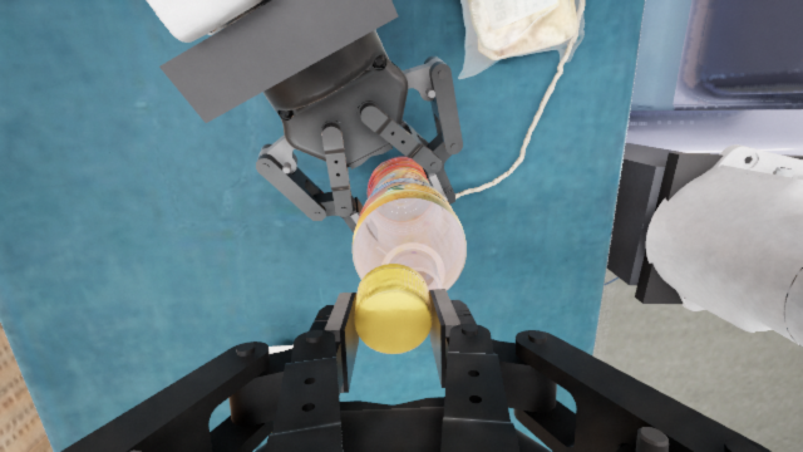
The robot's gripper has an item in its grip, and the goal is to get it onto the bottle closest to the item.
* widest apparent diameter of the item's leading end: 71 px
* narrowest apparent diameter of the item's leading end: 63 px
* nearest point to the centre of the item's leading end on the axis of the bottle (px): (415, 300)
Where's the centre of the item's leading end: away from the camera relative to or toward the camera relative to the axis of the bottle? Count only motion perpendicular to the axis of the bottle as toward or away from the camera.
toward
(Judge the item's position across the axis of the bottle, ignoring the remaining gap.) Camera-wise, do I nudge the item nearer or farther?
farther
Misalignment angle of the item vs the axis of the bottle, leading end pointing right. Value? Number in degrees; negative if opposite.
-1.1
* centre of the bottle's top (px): (414, 292)
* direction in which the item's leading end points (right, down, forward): [-0.04, -0.33, 0.94]
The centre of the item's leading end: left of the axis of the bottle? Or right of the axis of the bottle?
left
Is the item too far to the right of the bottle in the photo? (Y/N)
N
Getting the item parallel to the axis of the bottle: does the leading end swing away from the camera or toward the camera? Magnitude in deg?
1.1° away
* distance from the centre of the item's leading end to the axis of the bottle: 10 mm
